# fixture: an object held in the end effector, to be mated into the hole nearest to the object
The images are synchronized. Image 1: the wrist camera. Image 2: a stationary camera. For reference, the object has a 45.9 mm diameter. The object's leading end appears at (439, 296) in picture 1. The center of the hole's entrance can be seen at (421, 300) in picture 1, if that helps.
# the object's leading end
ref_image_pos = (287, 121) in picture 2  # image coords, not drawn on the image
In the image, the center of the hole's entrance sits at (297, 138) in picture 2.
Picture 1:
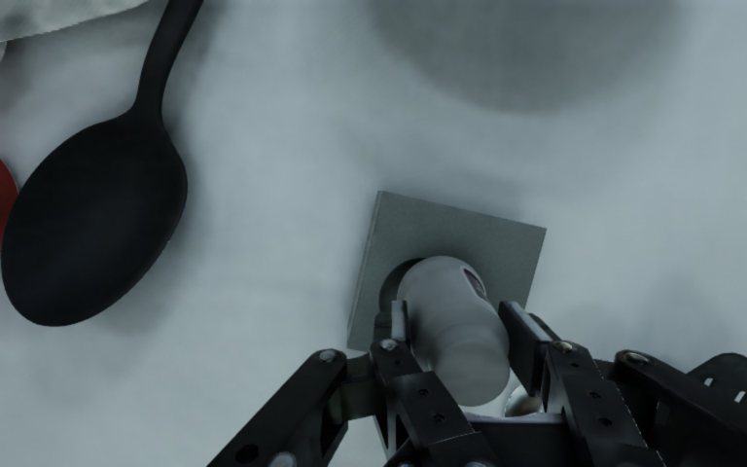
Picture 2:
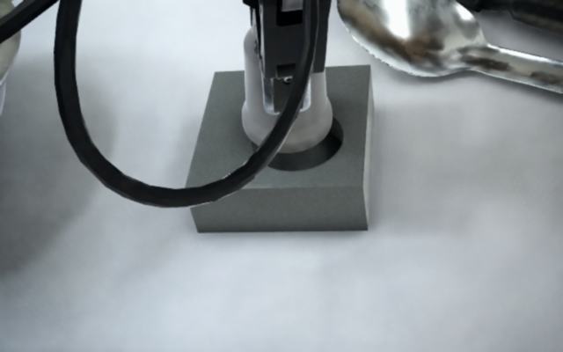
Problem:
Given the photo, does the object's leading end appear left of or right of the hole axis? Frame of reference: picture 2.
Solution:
left
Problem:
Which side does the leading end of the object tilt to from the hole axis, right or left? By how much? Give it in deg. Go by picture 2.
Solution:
5° left
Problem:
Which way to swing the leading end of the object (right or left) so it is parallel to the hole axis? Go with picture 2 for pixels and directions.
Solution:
right
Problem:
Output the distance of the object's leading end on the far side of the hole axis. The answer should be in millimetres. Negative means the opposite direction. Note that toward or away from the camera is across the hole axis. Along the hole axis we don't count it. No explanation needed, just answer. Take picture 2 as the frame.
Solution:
8.6
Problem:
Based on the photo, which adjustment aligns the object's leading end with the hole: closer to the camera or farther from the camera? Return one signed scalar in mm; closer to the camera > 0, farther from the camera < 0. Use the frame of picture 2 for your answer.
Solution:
8.6
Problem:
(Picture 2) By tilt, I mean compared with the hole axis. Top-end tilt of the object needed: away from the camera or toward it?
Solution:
The top end needs tilting 6° away from the camera.
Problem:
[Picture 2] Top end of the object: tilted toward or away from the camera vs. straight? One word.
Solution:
toward
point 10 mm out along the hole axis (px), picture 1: (425, 306)
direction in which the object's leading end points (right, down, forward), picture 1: [0.03, -0.20, 0.98]
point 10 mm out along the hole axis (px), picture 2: (294, 123)
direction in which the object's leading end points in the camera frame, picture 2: [0.04, 0.64, 0.76]
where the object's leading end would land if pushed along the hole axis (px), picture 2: (288, 128)
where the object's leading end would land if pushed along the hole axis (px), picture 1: (437, 294)
